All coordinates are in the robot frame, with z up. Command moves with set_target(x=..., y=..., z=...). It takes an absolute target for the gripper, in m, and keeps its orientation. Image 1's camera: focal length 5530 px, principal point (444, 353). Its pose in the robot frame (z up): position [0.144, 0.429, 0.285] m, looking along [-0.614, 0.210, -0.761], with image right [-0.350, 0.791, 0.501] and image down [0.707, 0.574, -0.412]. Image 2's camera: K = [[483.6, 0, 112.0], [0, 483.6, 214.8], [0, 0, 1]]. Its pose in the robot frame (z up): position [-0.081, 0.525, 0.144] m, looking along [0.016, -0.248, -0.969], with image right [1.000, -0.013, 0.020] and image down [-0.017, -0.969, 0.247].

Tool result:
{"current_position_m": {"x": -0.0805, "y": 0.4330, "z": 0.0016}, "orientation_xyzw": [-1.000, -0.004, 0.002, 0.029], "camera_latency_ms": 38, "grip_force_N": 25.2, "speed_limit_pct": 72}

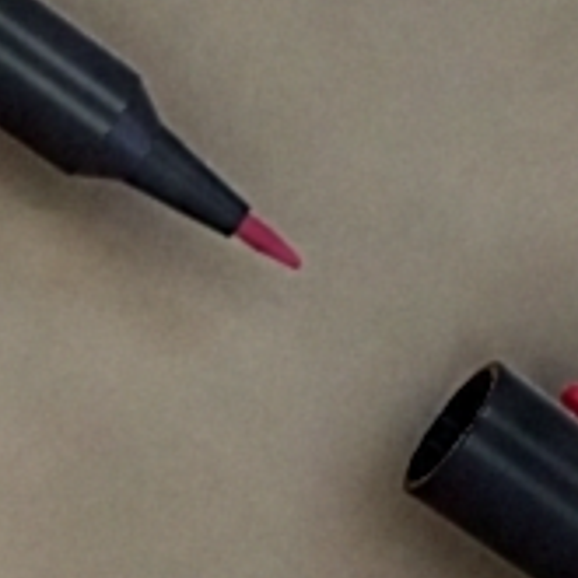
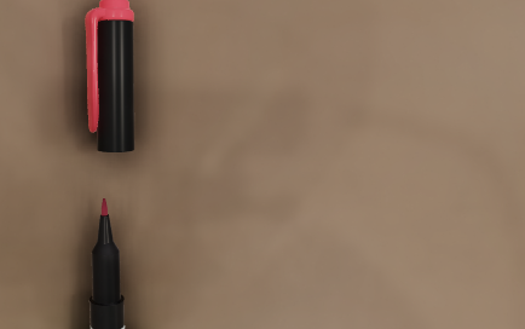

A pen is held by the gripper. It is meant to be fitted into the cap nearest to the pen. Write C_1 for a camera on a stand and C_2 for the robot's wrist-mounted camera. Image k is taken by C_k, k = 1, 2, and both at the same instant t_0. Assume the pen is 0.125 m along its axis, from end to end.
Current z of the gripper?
0.0016 m
